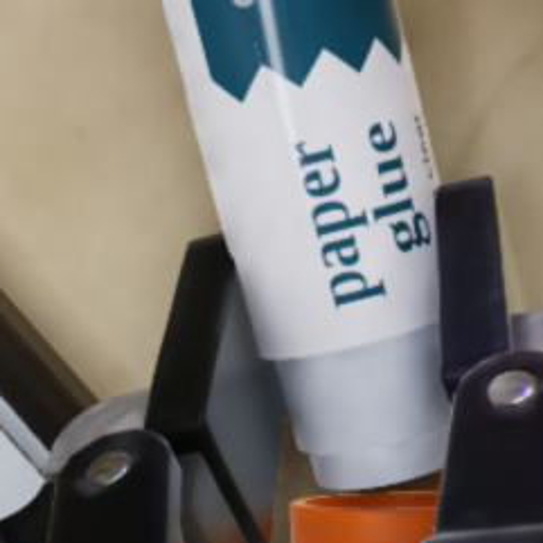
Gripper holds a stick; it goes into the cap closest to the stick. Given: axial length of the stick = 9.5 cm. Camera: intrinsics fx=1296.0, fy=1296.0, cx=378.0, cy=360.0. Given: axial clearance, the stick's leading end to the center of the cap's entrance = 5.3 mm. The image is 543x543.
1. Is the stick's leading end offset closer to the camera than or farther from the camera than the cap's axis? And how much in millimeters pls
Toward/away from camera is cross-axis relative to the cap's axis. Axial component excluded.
Unclear from this view: somewhere between 6.0 mm closer and 9.0 mm farther. A closer look or another angle would help.

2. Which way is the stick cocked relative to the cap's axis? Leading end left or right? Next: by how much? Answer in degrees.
Right, 13°

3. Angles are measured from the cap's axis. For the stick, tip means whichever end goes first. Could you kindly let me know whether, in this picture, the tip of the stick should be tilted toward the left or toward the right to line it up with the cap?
The tip should be tilted toward the left.

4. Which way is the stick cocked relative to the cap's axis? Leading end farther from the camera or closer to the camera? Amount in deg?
Farther, 12°

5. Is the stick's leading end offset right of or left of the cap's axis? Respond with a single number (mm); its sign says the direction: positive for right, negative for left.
-0.1

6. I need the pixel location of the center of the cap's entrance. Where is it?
(398,500)

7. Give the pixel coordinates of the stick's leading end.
(396,460)

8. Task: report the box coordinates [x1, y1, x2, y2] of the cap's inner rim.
[304, 492, 492, 508]

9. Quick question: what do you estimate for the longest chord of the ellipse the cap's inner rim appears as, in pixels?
188 px

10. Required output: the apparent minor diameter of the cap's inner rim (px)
15 px

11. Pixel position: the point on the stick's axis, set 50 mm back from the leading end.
(294,62)

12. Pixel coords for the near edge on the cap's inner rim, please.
(398,508)

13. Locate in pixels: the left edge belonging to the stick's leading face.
(316,479)

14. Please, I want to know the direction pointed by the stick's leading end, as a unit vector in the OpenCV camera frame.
[0.24, 0.95, 0.17]

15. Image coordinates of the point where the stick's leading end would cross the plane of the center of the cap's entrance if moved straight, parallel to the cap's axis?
(397,502)

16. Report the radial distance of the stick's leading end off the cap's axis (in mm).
3.6 mm
